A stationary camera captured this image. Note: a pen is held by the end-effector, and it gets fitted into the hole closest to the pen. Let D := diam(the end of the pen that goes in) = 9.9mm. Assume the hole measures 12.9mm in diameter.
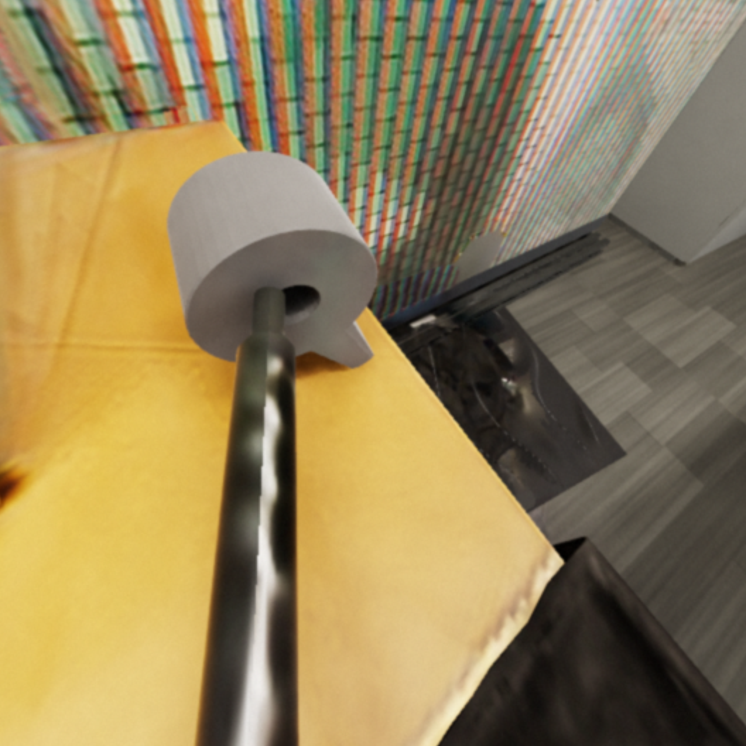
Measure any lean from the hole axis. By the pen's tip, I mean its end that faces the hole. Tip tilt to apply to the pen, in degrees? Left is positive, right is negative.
+17.4°
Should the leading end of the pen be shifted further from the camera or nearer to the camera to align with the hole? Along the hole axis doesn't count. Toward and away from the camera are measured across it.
Further
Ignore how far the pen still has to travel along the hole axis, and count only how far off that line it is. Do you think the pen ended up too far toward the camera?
Yes
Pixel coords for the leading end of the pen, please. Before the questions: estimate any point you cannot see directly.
(269, 296)
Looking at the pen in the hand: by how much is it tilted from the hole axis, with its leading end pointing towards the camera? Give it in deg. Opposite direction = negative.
-2.2
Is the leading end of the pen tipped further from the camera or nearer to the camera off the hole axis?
Further
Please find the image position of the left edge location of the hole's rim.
(264, 317)
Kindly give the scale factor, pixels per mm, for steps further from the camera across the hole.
2.8
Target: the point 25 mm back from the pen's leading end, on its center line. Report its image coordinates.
(263, 417)
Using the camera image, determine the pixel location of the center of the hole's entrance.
(292, 306)
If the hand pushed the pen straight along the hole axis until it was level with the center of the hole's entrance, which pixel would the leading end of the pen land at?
(267, 290)
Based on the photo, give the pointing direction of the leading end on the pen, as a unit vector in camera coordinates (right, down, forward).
[-0.15, -0.76, 0.63]
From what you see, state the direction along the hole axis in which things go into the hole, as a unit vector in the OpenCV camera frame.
[-0.44, -0.71, 0.55]
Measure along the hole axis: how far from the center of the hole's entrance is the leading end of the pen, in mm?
2 mm
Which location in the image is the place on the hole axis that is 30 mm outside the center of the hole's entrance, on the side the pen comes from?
(345, 428)
